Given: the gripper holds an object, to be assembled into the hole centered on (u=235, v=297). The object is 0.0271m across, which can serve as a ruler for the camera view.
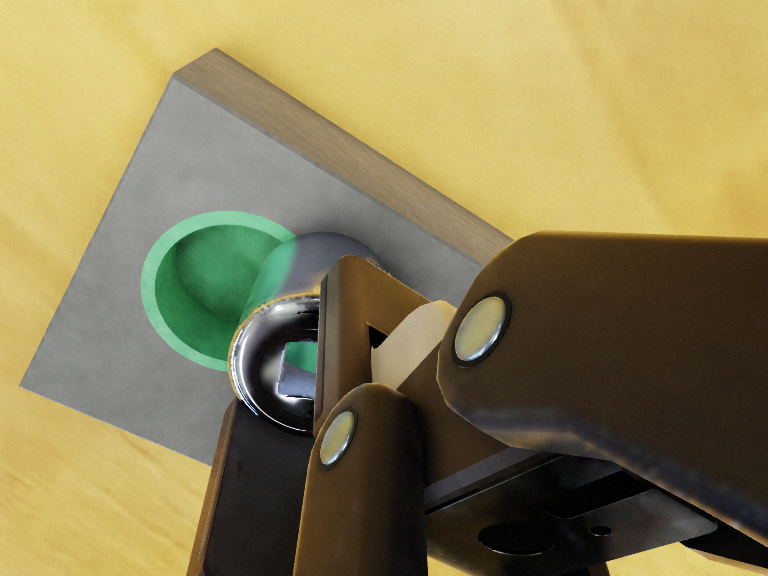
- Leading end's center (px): (325, 294)
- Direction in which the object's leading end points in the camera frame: [-0.02, -0.44, 0.90]
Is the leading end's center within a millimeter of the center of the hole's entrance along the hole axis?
Yes
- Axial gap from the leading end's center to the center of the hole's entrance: 0.9 mm
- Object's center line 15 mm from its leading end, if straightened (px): (323, 334)
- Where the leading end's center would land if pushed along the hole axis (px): (325, 292)
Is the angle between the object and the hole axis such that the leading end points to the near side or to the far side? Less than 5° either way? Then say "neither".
neither
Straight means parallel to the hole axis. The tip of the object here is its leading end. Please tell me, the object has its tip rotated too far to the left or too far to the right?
Too far to the right.
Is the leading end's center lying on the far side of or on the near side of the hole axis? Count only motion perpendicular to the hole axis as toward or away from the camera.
Near side
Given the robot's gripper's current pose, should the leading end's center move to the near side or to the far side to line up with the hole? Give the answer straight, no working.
Far side
